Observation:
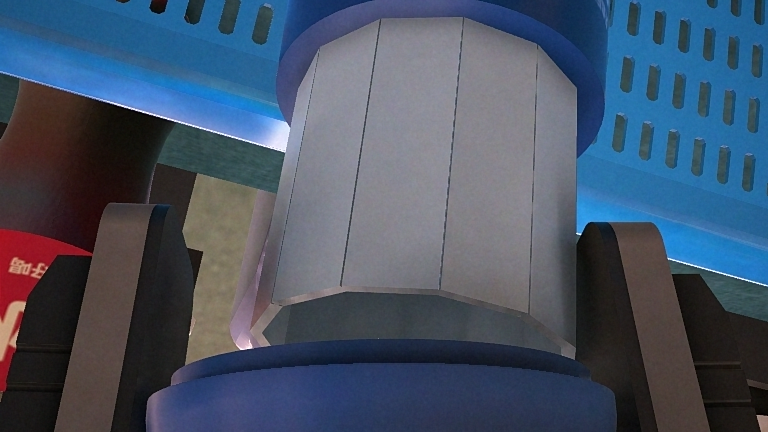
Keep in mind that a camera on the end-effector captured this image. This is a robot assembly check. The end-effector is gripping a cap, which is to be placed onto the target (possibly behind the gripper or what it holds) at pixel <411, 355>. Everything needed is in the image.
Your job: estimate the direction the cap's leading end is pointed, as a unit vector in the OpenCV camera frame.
[-0.01, -0.93, 0.36]

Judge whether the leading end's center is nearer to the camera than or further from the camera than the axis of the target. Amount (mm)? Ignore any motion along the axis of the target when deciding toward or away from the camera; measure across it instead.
13.9 mm nearer

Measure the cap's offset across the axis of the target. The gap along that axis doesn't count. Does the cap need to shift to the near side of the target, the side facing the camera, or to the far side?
far

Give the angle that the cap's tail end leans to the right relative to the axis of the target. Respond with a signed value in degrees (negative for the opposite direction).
7

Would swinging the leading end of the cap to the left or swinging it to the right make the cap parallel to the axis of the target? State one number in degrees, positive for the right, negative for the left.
7

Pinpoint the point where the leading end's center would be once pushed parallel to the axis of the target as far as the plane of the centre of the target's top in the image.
[390, 307]

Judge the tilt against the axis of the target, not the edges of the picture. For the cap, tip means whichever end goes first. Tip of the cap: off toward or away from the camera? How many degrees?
Toward, 8°

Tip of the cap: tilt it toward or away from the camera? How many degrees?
Away, 8°
